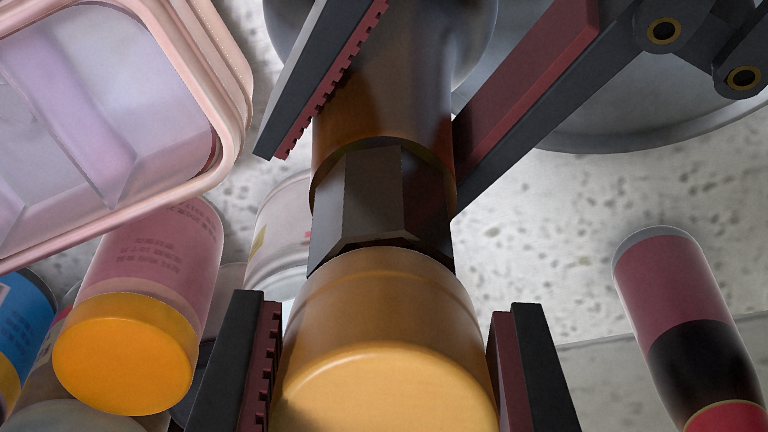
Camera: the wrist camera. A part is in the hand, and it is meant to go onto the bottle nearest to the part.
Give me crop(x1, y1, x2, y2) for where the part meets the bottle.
crop(230, 122, 540, 432)
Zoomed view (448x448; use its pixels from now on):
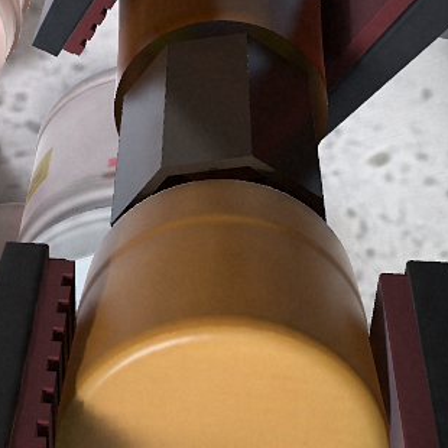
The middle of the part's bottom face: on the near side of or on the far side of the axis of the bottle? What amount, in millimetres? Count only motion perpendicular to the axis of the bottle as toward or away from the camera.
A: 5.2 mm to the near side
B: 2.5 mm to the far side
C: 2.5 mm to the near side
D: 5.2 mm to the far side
B
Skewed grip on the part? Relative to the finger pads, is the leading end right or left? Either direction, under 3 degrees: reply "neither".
neither
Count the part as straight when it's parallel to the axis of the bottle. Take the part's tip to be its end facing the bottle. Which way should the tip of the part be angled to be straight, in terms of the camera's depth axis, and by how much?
Toward the camera, 12°
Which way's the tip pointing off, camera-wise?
Away from the camera.
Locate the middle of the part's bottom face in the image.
(220, 300)
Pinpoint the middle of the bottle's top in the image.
(222, 247)
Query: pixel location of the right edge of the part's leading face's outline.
(356, 299)
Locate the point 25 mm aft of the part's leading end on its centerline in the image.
(221, 426)
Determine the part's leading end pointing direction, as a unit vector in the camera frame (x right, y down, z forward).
[0.00, -0.40, 0.92]
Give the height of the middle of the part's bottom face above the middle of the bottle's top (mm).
6.9 mm
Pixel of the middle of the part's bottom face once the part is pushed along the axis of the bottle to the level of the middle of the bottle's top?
(220, 262)
